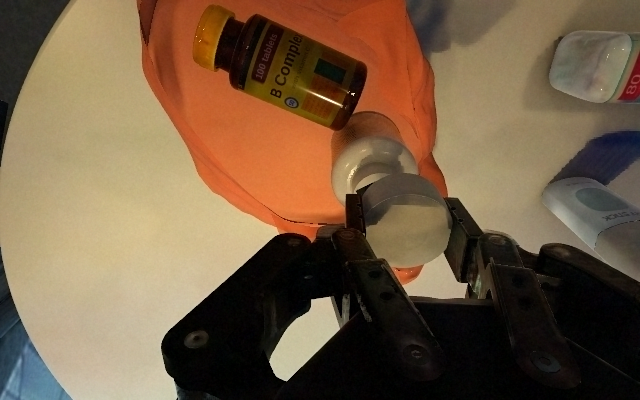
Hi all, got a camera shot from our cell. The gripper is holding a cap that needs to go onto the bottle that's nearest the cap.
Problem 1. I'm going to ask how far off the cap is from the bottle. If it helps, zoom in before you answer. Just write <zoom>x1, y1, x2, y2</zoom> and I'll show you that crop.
<zoom>300, 80, 490, 270</zoom>
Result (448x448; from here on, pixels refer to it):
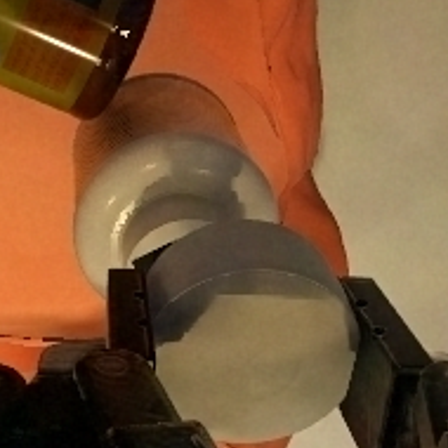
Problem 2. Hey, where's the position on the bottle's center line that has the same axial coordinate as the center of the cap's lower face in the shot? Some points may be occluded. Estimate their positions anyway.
[212, 371]
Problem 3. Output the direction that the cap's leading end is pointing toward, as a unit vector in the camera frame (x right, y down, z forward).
[0.06, -0.54, 0.84]
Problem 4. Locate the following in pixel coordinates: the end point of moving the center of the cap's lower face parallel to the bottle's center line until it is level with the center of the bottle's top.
[205, 217]
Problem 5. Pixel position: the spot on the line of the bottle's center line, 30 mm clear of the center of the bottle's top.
[204, 340]
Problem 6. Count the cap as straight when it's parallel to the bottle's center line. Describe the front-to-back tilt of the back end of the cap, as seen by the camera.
Leaning away from the camera
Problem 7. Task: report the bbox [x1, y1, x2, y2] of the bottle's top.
[124, 219, 249, 329]
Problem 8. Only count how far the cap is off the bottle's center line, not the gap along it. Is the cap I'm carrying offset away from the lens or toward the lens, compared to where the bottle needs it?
It's offset toward the lens.
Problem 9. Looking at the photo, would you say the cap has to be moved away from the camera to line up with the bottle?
Yes
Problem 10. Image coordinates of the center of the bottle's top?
[187, 276]
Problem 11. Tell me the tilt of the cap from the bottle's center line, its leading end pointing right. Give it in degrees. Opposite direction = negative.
+4
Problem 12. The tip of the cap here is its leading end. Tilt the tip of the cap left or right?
Left
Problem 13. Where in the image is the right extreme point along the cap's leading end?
[334, 279]
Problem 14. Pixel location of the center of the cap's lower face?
[236, 304]
